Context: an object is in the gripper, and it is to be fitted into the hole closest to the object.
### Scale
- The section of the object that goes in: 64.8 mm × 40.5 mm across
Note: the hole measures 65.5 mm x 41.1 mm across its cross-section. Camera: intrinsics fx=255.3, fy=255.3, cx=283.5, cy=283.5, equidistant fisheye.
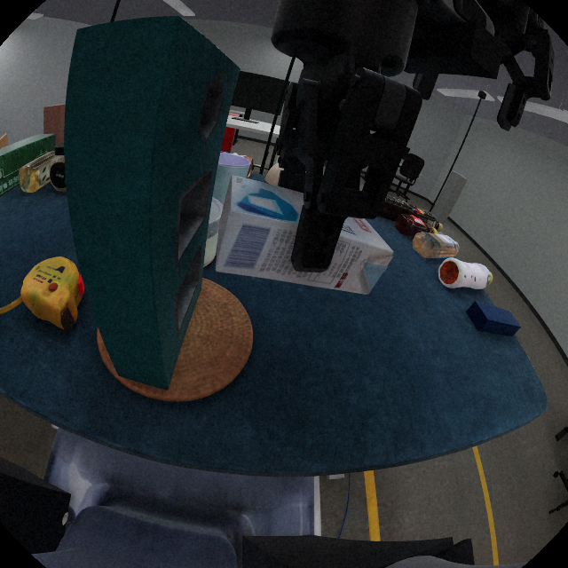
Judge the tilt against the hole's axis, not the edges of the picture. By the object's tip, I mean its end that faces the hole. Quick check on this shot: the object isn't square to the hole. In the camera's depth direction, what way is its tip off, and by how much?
Toward the camera, 10.6°
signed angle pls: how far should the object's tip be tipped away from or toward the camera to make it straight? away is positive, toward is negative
+10.6°
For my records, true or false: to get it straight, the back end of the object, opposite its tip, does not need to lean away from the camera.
True
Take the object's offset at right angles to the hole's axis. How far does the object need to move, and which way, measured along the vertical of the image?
1.0 mm toward the top
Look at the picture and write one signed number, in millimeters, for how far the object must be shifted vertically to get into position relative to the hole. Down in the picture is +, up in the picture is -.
-1.0 mm
